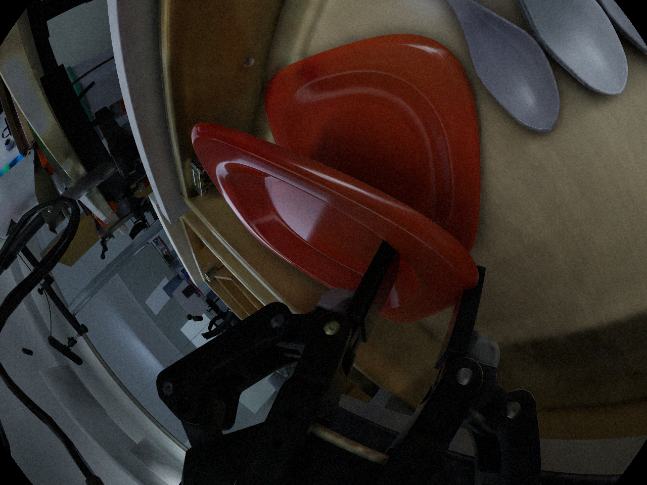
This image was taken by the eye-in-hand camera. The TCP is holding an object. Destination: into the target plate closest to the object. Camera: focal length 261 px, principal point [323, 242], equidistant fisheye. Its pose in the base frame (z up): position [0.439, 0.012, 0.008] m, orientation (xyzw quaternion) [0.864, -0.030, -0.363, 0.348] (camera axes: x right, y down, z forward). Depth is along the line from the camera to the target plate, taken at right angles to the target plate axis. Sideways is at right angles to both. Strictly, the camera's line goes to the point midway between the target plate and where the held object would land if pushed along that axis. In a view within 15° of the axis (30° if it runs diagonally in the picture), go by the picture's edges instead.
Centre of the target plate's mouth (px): [358, 167]
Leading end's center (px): [328, 230]
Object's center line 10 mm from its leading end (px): [318, 244]
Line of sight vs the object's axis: 70 deg
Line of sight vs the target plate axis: 43 deg
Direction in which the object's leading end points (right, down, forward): [0.54, -0.79, 0.31]
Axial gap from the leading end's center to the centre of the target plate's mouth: 47.4 mm
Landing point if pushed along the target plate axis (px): [369, 189]
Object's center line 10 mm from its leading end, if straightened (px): [317, 241]
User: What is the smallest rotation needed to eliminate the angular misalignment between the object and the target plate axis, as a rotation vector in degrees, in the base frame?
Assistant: [-15, 2, 0]
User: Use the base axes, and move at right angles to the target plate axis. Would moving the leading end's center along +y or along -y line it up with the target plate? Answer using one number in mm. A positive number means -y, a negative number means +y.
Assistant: -16.7
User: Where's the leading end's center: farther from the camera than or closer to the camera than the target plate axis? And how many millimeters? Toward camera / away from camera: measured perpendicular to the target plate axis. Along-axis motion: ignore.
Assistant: 6.6 mm farther
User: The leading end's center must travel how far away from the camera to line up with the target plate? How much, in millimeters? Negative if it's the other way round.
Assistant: -6.6
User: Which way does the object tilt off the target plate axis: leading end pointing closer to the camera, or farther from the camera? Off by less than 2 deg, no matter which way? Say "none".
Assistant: Closer
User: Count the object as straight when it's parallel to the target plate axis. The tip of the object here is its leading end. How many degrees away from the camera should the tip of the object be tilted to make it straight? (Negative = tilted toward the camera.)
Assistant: 11°
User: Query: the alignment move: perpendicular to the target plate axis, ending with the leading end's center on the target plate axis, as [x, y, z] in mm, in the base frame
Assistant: [-4.3, 16.7, 0.0]
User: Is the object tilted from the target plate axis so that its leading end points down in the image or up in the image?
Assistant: Up
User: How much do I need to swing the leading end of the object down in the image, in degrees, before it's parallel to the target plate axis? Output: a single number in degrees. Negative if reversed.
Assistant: 10
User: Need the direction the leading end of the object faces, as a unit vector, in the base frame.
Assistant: [0.04, 0.26, -0.97]
